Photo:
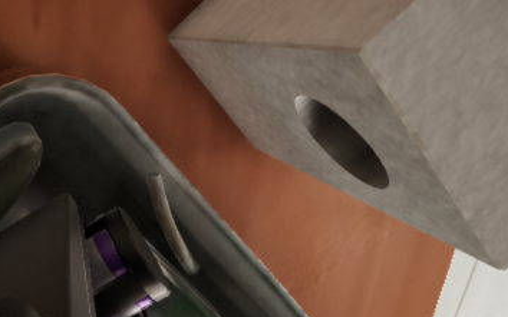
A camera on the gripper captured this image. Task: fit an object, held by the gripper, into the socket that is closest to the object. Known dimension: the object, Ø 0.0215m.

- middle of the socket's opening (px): (339, 143)
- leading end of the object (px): (145, 249)
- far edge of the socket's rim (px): (325, 151)
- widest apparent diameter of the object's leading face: 102 px
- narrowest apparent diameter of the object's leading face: 10 px
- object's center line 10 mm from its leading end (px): (105, 272)
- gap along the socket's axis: 42.4 mm
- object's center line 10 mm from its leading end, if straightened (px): (110, 280)
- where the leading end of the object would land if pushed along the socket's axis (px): (300, 107)

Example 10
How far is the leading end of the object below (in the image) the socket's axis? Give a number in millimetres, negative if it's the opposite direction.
-10.3

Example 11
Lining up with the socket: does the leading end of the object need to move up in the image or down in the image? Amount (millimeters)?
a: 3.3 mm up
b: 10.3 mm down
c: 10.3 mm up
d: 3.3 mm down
b

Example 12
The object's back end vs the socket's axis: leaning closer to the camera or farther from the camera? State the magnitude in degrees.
closer, 0.1°

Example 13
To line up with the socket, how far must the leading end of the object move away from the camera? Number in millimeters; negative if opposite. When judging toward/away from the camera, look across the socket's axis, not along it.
-2.4

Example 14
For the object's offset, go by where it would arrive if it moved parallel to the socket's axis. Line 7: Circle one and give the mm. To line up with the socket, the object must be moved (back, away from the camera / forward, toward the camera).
Forward, toward the camera, 2.4 mm
